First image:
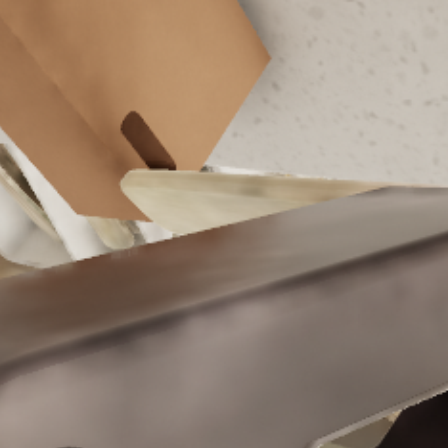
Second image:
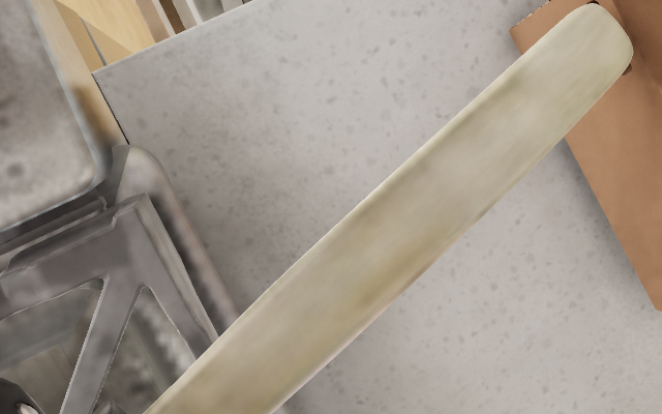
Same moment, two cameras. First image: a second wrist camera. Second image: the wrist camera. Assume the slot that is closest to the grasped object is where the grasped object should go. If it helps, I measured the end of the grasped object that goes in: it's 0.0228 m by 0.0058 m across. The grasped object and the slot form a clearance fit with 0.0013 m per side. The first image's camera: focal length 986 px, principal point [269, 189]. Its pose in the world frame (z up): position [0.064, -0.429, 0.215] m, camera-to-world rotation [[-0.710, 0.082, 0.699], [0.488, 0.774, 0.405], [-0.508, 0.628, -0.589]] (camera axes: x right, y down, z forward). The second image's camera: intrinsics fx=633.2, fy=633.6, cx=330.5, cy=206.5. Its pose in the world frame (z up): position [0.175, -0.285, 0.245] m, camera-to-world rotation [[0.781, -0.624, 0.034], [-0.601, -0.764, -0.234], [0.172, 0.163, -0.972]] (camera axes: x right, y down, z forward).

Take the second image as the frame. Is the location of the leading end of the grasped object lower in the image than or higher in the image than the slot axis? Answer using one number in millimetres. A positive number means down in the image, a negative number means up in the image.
-2.5
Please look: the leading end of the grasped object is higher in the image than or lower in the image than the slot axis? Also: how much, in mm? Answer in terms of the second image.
2.5 mm higher
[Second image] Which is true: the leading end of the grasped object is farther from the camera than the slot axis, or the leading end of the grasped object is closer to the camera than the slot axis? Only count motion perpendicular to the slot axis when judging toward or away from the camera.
closer
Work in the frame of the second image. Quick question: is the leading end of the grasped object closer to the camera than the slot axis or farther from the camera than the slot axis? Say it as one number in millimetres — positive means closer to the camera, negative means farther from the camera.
16.3
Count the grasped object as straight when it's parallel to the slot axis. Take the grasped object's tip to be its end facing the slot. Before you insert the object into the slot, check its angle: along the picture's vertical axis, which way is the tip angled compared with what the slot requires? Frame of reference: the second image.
Up
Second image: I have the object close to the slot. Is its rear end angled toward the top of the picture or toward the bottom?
Bottom
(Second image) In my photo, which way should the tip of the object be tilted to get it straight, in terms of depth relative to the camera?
Toward the camera
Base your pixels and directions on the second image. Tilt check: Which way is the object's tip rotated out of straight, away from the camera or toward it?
The tip is rotated 10.1° away from the camera.
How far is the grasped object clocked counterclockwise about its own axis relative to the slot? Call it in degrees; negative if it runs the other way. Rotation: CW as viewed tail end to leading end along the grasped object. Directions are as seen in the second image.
1.0
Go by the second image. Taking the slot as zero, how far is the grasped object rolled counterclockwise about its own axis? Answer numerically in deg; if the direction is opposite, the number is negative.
1.0
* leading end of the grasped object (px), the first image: [141, 200]
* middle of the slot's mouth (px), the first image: [149, 148]
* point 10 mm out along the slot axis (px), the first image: [175, 149]
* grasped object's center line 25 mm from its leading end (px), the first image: [189, 205]
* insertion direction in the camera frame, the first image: [-0.78, -0.05, 0.62]
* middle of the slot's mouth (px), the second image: [608, 38]
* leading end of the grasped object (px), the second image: [614, 24]
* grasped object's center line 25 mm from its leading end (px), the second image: [558, 78]
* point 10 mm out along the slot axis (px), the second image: [580, 53]
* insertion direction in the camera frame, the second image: [0.87, -0.49, 0.07]
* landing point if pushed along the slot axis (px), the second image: [633, 14]
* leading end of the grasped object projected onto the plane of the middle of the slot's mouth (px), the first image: [125, 199]
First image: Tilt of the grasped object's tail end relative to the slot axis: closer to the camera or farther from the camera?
closer
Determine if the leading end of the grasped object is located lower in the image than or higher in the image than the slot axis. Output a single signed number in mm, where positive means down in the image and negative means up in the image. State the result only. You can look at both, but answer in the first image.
14.5
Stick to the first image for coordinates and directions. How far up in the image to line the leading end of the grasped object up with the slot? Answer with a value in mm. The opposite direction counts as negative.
14.5
